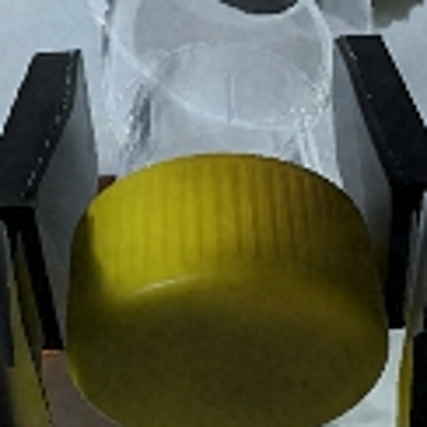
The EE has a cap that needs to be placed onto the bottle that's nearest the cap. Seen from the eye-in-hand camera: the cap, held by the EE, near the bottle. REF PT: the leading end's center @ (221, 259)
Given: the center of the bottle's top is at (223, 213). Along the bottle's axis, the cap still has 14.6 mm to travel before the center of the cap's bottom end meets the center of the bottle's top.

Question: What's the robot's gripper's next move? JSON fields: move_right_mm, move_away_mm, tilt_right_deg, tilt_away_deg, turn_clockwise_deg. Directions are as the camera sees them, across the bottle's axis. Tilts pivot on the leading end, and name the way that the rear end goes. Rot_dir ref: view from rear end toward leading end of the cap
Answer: {"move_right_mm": 0.7, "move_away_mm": 3.7, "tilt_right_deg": -1, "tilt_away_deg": -10, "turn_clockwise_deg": 0}
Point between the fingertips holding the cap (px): (214, 99)
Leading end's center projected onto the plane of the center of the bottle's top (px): (217, 190)
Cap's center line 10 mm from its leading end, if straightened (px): (224, 315)
